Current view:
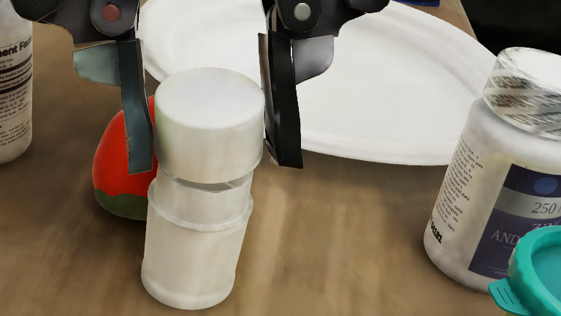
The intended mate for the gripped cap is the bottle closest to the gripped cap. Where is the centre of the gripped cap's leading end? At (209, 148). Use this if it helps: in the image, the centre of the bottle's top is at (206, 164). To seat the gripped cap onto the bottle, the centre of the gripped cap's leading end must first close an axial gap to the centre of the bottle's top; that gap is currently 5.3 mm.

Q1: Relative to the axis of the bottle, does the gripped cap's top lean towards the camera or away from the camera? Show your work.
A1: If it were straight, the gripped cap would be seen about 59° from end-on
It's seen about 53° from end-on
Its top leans 59 - 53 = 6° towards the camera, so its leading end points away from the camera
So: towards

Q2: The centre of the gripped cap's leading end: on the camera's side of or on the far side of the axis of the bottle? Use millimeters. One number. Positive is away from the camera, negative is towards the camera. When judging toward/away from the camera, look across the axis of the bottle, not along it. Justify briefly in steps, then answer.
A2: Leading end at (209, 148), bottle at (206, 164)
Gap along the axis ≈ 5.3 mm
Pushed straight on, it lands at (206, 163)
Its miss has a component of 0.7 px away from the camera
Scale that way ≈ 1.74 px/mm
Offset = 0.7 / 1.74 = 0.4 mm
So: 0.4

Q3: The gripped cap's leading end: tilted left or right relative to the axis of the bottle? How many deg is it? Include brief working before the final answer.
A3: Leading end at (209, 148)
20 mm back along its center line: (209, 93)
If it were straight, that would be at (218, 90)
The difference has a component of 7.6 px left
At about 3.47 px/mm, that's 7.6 / 3.47 = 2.2 mm
Its top leans asin(2.2 / 20) = 6° that way, so its leading end points right
So: right, 6 degrees
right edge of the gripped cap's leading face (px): (263, 152)
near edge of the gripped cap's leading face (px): (204, 183)
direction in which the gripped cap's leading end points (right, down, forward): [-0.07, 0.79, 0.61]
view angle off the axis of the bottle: 58 degrees
